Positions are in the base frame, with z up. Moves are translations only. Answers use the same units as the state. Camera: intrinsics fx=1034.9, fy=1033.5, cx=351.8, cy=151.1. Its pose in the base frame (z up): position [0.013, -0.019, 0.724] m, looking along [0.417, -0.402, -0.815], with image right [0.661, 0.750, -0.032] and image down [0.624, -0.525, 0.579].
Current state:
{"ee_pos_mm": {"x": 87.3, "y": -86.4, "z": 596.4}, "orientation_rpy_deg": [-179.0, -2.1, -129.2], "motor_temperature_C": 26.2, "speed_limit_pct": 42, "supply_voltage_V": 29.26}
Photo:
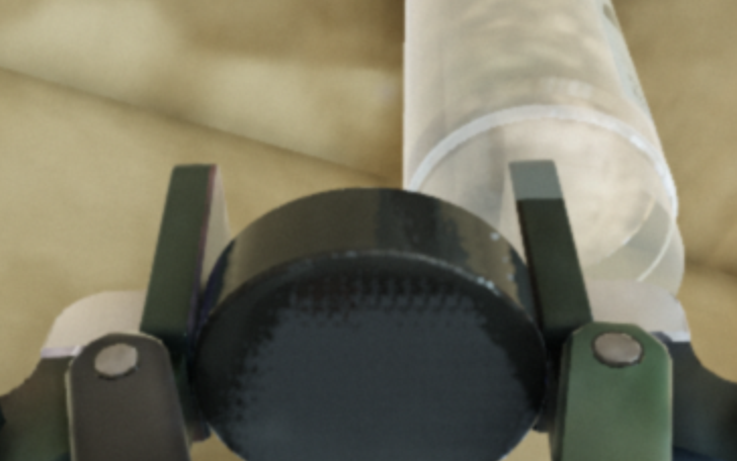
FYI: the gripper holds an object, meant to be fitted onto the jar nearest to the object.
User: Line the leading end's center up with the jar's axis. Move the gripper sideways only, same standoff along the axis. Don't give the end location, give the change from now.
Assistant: {"x": 20.0, "y": 16.6, "z": 0.0}
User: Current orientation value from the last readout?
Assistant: [-179.0, -2.1, -129.2]
